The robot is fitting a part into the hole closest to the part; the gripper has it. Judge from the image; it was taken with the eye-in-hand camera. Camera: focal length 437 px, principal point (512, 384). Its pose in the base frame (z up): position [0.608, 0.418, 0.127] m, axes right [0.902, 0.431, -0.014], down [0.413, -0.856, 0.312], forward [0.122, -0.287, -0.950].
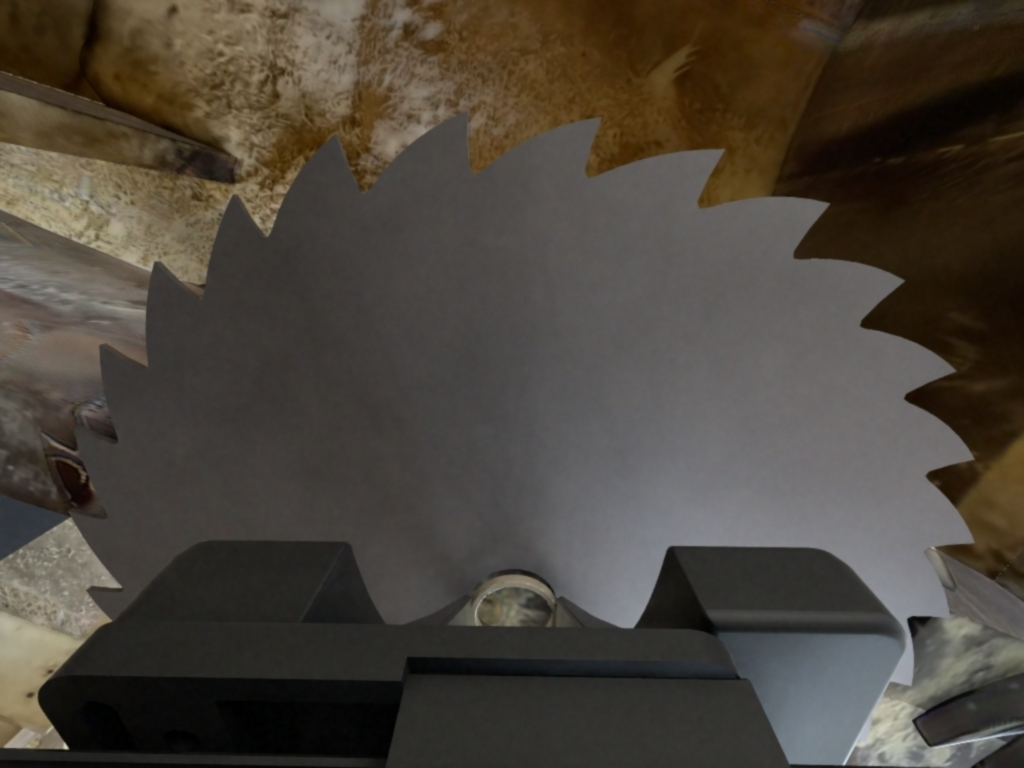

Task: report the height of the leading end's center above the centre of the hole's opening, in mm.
4.8 mm

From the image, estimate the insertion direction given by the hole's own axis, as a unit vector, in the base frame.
[0.00, 0.00, -1.00]

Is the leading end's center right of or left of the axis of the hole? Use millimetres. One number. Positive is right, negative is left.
0.1

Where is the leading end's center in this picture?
(514, 610)

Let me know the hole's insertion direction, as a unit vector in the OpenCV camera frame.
[0.01, -0.31, 0.95]

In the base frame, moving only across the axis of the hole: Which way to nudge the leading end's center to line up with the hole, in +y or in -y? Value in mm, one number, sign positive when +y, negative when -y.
-1.9

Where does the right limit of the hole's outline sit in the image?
(557, 604)

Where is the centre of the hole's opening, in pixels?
(513, 604)

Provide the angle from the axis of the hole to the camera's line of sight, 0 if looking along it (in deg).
45°

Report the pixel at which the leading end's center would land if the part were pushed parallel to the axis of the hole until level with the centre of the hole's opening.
(514, 599)

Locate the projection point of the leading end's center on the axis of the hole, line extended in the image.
(513, 615)

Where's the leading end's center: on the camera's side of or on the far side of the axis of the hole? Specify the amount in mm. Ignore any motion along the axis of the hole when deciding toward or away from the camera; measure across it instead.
Camera's side, 2.0 mm

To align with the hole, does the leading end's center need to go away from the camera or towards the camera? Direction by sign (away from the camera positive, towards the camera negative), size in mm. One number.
2.0

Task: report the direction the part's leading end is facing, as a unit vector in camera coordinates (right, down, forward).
[0.02, -0.31, 0.95]

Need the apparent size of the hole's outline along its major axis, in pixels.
86 px

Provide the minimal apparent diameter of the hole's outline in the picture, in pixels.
68 px

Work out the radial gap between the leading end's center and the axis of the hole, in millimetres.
2.0 mm
